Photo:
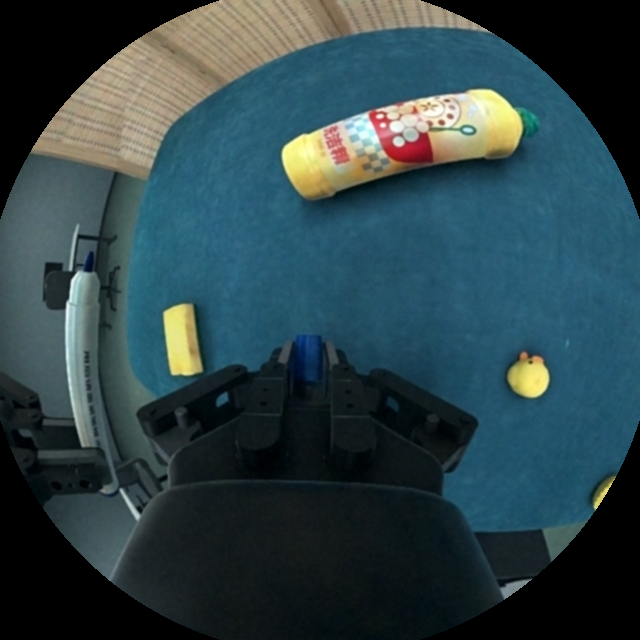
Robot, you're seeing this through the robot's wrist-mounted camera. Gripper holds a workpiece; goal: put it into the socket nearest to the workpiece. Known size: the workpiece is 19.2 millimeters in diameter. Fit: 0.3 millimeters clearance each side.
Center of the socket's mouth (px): (306, 392)
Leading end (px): (308, 378)
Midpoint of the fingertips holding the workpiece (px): (308, 358)
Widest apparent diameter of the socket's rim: 32 px
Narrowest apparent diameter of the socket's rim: 15 px
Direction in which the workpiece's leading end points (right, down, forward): [-0.02, 1.00, -0.08]
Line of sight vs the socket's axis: 62.4 degrees
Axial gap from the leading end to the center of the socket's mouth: 4 mm
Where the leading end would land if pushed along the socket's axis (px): (306, 383)
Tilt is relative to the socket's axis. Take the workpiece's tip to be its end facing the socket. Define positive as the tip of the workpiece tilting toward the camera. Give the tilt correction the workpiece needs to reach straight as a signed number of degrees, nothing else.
-13.7
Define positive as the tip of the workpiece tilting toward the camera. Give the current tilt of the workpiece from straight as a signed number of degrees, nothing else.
13.7
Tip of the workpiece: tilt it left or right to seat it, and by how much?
Left by 13.2°
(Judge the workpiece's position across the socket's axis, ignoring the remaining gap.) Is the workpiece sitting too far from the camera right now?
Yes
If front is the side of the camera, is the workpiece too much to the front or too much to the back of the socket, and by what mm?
Too much to the back, 12 mm.
